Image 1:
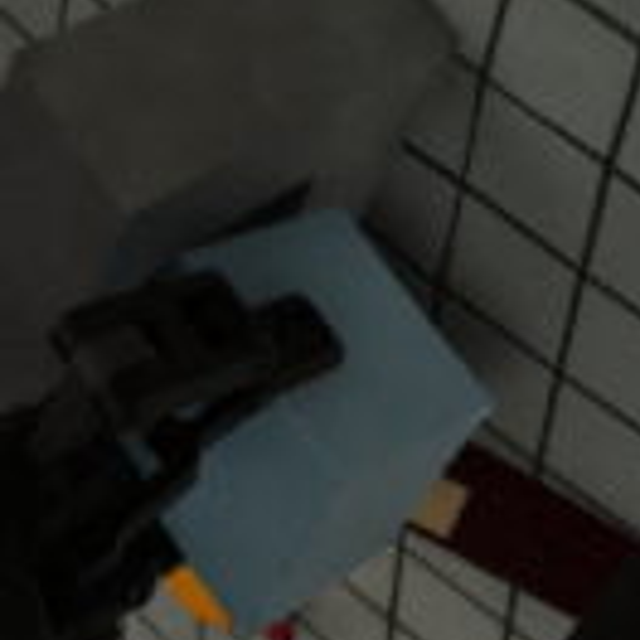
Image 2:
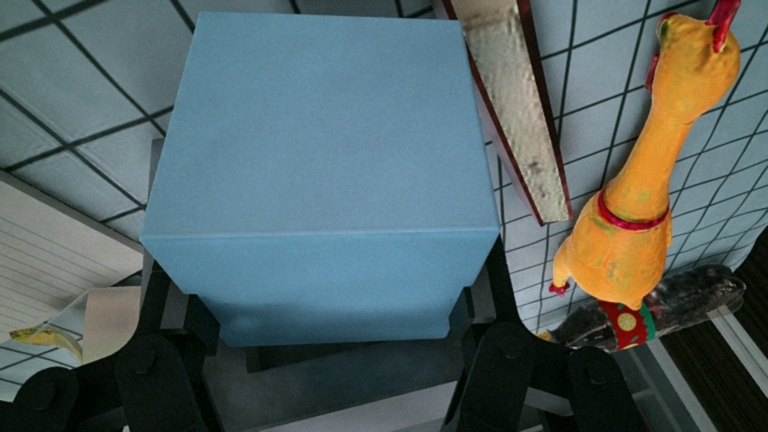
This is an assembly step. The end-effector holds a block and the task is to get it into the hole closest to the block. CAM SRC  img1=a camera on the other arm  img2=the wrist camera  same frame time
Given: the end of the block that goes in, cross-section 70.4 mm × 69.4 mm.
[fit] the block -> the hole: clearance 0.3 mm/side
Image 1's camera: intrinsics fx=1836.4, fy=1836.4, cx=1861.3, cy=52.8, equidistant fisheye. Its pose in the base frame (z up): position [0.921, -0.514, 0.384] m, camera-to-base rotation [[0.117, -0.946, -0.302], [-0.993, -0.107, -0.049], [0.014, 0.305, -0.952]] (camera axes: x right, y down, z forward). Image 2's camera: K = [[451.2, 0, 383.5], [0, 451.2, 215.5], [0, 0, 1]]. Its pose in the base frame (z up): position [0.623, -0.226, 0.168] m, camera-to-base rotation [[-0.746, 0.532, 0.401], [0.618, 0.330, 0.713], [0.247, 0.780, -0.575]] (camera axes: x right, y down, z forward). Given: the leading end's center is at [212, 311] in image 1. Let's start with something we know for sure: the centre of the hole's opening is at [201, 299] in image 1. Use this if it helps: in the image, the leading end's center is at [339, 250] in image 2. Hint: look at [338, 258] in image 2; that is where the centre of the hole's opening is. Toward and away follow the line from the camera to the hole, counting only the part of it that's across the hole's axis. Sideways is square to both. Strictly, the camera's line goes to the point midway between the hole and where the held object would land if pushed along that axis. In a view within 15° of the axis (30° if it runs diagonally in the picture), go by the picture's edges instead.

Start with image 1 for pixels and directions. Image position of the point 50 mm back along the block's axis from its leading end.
[320, 457]
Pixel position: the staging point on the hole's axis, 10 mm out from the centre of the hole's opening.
[223, 327]
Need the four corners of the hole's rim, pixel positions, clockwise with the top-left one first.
[144, 275], [321, 169], [249, 319], [89, 430]
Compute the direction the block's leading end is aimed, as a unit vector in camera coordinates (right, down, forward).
[-0.67, -0.73, -0.16]
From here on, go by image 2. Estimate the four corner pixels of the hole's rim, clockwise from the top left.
[234, 202], [404, 174], [461, 324], [247, 374]
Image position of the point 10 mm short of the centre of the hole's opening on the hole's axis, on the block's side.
[337, 243]
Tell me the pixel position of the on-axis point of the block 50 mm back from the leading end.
[332, 162]
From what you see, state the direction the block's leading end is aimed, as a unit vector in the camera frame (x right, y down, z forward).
[-0.05, 0.54, 0.84]
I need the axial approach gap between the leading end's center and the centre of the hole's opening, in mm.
4.2 mm
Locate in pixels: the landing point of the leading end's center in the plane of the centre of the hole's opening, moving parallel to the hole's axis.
[339, 256]
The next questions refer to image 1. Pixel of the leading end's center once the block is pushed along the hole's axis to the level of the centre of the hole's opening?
[202, 299]
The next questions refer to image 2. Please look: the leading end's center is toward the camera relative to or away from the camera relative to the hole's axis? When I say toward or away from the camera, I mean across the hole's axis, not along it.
away
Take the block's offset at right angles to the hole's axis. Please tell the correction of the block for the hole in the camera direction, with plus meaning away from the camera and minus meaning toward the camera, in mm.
-0.9 mm
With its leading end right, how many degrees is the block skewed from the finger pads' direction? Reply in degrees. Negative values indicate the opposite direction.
0
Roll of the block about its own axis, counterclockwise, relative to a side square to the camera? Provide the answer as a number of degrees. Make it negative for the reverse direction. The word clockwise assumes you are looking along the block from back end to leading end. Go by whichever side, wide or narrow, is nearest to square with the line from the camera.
-4
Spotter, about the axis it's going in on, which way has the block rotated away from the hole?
Clockwise
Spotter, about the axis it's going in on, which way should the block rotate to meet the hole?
Counterclockwise
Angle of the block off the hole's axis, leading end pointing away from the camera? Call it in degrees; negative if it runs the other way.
4
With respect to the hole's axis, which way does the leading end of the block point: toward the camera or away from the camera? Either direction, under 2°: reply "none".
away
